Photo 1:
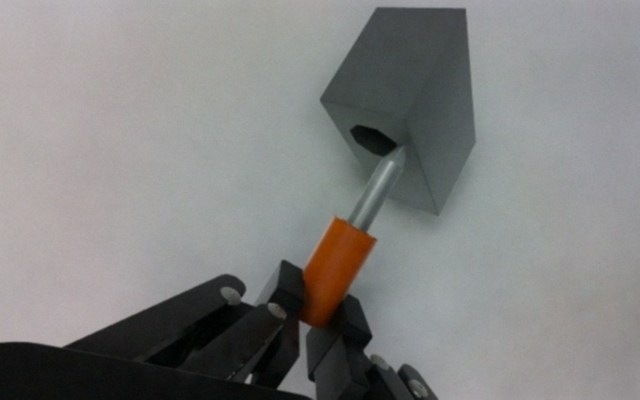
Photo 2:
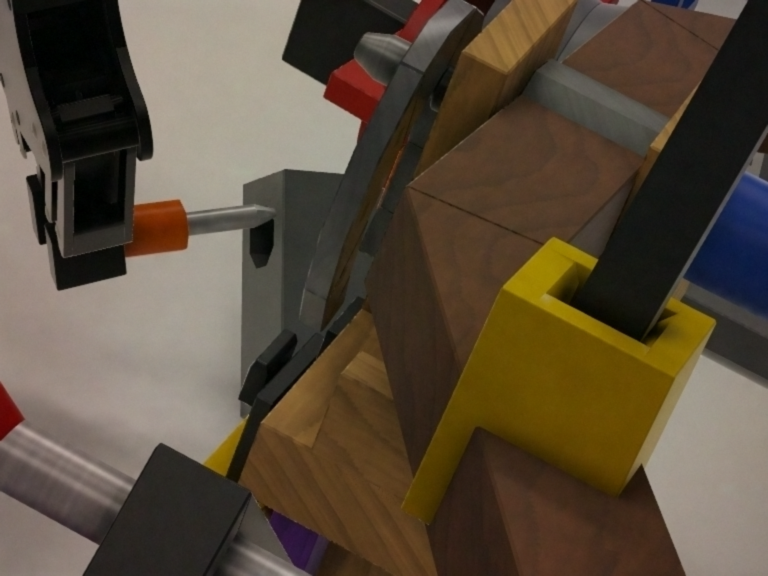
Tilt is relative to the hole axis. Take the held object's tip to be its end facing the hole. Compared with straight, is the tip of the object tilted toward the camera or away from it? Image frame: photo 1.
The tip is tilted 12° toward the camera.
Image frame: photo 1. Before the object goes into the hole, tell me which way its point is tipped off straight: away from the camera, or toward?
Toward
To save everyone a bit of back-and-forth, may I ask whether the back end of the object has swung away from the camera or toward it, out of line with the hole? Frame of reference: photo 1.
Away
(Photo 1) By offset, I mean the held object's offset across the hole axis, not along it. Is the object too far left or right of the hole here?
right
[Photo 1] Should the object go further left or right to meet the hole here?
left
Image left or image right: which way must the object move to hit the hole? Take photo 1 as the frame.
Image left
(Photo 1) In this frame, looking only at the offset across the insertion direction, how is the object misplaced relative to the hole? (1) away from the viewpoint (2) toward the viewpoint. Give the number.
2
